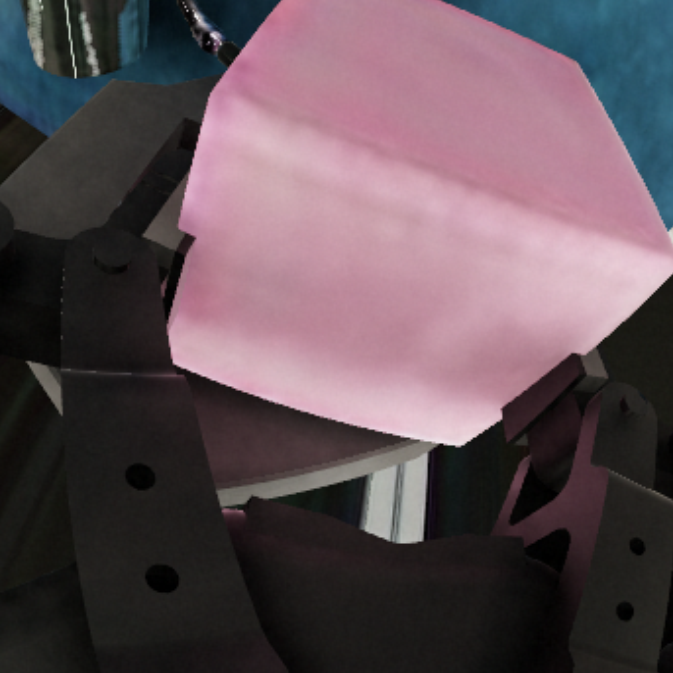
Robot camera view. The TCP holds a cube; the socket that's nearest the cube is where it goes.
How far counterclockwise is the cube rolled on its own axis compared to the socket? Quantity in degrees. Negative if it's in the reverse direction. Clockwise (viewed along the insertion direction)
0.6
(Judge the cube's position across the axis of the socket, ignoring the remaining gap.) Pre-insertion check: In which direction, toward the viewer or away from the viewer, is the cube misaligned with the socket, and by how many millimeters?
Toward the viewer, 9 mm
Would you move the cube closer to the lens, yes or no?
No
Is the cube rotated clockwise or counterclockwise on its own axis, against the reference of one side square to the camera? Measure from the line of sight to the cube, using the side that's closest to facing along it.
Counterclockwise
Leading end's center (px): [337, 295]
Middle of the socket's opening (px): [253, 232]
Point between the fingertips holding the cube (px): [378, 241]
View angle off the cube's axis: 39.6 degrees
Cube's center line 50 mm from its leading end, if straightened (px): [426, 150]
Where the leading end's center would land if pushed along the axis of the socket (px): [333, 300]
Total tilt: 0.4 degrees
